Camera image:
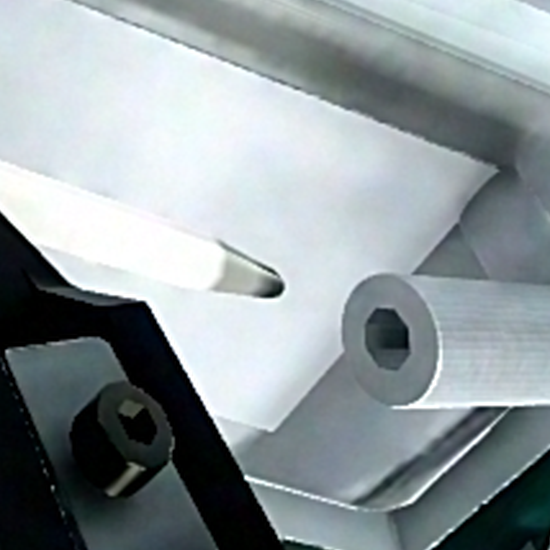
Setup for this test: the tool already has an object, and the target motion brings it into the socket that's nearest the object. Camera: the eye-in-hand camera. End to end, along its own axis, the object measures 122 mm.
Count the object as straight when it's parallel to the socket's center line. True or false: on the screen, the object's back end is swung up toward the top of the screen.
True
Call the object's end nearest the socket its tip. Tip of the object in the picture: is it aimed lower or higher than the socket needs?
lower
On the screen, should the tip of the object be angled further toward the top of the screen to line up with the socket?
Yes
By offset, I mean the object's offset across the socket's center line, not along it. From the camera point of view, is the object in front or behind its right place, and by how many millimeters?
In front, 3.2 mm
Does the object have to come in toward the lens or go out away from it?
out
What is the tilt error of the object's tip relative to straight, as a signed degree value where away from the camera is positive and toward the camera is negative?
+6.3°
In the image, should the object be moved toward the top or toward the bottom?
Bottom
